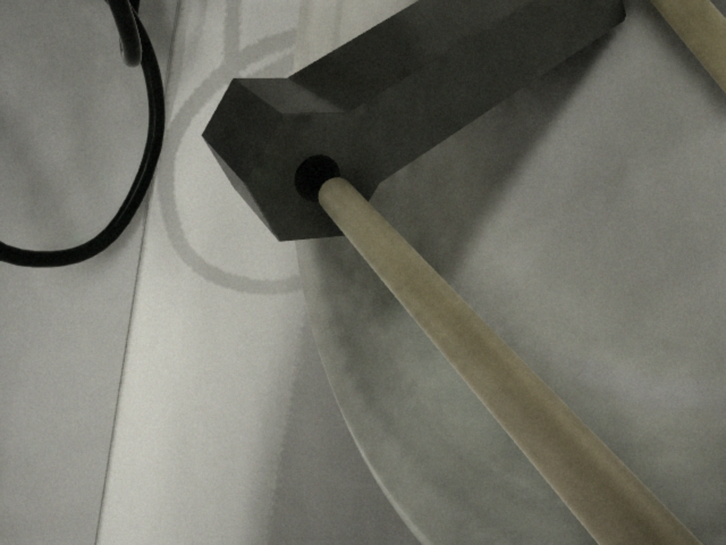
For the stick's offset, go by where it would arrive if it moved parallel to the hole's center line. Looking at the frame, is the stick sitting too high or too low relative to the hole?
Too low
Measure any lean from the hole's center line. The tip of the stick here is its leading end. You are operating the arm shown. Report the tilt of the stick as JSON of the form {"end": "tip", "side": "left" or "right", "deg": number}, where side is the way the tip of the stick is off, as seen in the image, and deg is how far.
{"end": "tip", "side": "right", "deg": 4}
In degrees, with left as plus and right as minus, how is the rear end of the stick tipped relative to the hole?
+4°
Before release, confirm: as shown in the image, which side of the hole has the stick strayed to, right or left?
Right
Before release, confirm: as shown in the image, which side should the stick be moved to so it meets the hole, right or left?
Left
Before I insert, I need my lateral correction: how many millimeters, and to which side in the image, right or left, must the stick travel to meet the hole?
2.3 mm, left
